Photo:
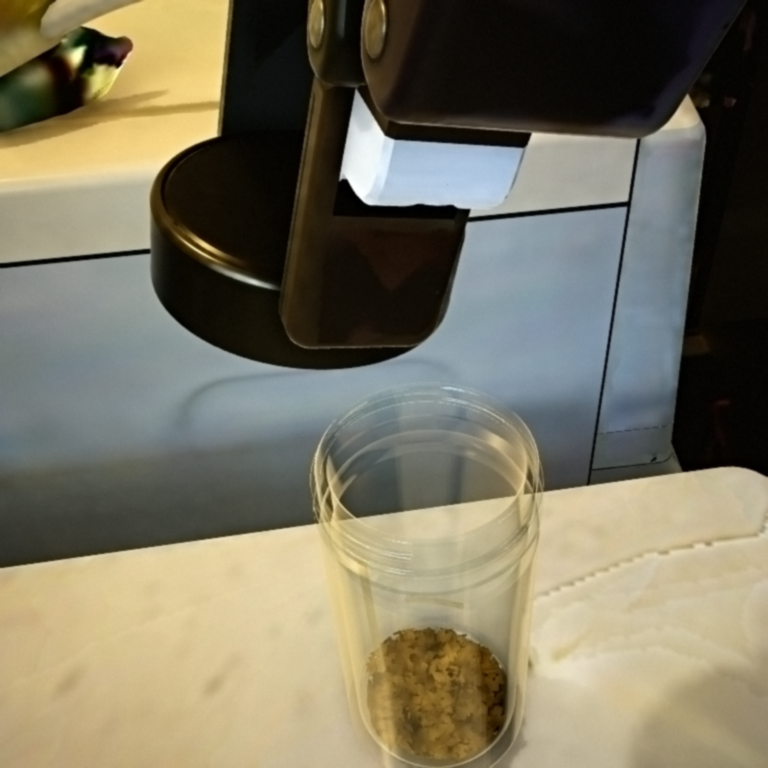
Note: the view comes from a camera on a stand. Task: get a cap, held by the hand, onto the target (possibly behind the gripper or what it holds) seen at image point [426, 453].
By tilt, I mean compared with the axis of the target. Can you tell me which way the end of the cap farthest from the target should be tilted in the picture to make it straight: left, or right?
Left
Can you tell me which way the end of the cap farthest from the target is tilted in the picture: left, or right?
Right
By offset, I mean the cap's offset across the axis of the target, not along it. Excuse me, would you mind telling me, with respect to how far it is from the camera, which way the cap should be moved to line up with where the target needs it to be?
Nearer the camera
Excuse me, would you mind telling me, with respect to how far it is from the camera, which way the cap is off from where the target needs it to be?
Too far from the camera
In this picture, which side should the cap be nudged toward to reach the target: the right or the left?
It should be nudged toward the right.
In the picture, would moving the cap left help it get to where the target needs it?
No
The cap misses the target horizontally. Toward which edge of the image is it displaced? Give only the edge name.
left
